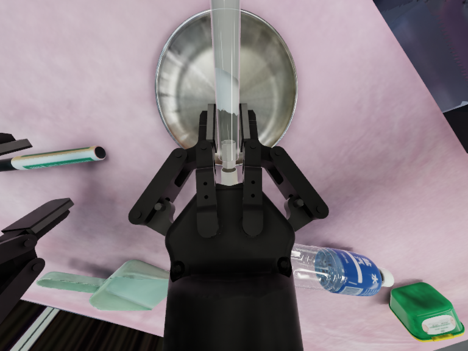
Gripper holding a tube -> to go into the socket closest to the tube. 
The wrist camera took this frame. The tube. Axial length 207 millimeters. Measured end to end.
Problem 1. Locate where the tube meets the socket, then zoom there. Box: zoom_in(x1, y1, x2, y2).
zoom_in(170, 100, 270, 200)
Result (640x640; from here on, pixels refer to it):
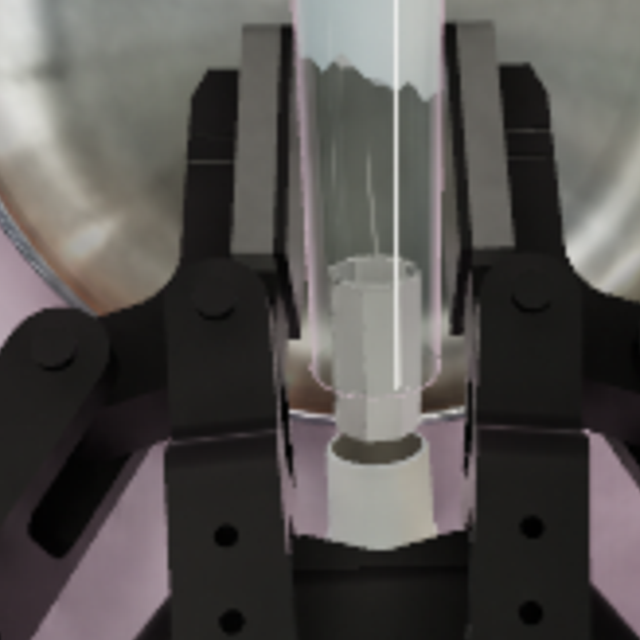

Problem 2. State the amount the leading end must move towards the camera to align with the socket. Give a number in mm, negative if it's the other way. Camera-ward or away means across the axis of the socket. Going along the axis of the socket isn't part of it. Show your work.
Leading end at x=377, y=420, socket at x=377, y=445
Gap along the axis ≈ 7.7 mm
Pushed straight in, it lands at x=379, y=461
Its miss has a component of 17.0 px towards the camera
Scale that way ≈ 2.51 px/mm
Offset = 17.0 / 2.51 = 6.8 mm
Answer: -6.8

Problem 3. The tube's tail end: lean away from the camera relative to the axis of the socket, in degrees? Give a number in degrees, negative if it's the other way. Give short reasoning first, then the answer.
If it were straight, the tube would be seen about 66° from end-on
It's seen about 61° from end-on
Its tail end leans 66 - 61 = 5° towards the camera, so its leading end points away from the camera
Answer: -5

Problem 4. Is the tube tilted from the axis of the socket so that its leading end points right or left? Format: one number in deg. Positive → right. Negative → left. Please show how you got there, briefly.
Leading end at x=377, y=420
50 mm back along its center line: x=370, y=109
If it were straight, that would be at x=360, y=103
The difference has a component of 9.7 px right
At about 7.02 px/mm, that's 9.7 / 7.02 = 1.4 mm
Its tail end leans asin(1.4 / 50) = 2° that way, so its leading end points left
Answer: -2
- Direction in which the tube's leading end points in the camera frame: [0.00, 0.84, 0.54]
